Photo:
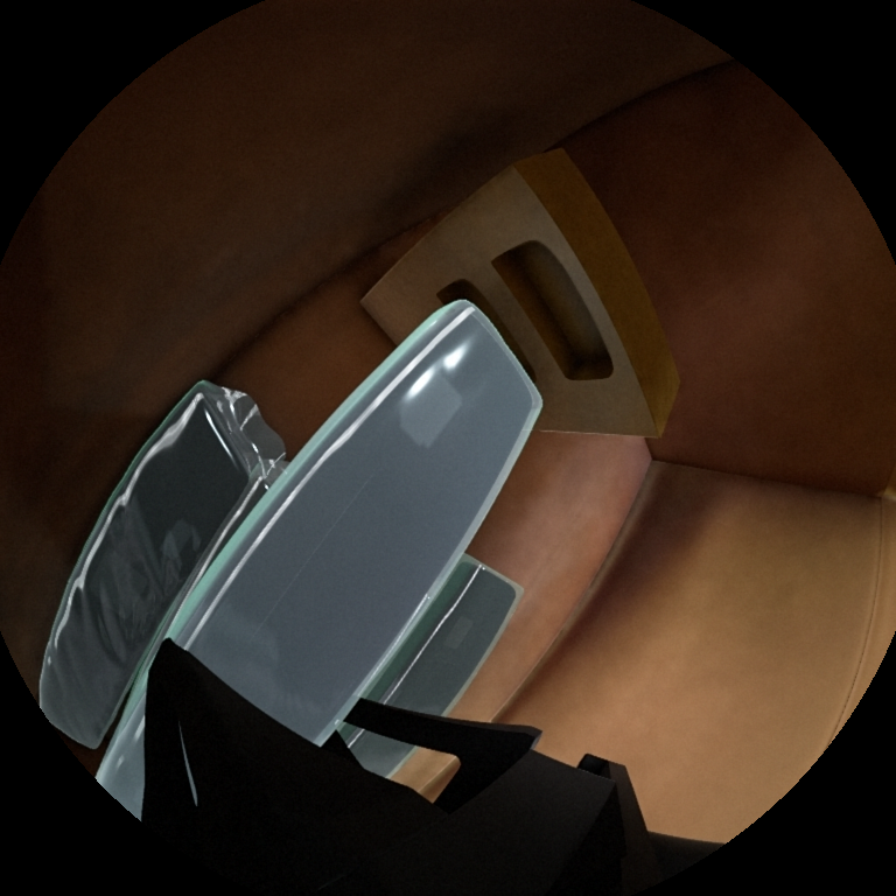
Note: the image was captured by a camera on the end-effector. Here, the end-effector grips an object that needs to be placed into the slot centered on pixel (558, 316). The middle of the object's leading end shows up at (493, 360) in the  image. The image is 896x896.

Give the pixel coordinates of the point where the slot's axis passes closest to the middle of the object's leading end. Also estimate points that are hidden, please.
(539, 339)
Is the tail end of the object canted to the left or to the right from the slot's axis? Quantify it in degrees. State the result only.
3° right
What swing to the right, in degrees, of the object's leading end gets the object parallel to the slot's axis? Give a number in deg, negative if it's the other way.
3
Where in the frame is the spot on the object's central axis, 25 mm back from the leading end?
(455, 408)
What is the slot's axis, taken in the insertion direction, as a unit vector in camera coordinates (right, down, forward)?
[0.61, -0.73, 0.31]
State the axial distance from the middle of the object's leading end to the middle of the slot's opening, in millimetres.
14
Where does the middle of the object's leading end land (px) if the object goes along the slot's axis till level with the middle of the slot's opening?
(512, 338)
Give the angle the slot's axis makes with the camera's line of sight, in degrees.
43
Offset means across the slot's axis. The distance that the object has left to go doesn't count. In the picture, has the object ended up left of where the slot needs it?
Yes
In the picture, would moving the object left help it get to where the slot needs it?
No
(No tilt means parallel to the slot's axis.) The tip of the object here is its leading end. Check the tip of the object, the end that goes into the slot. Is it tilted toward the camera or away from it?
Away from it
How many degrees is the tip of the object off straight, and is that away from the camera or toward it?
3°, away from the camera
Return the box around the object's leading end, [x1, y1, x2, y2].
[435, 298, 542, 411]
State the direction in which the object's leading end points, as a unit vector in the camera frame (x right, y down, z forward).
[0.56, -0.75, 0.35]
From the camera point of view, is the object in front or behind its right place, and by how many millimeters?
Behind, 25 mm
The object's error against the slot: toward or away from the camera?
Away
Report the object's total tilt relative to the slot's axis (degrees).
4
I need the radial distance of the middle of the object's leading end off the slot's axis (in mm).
26
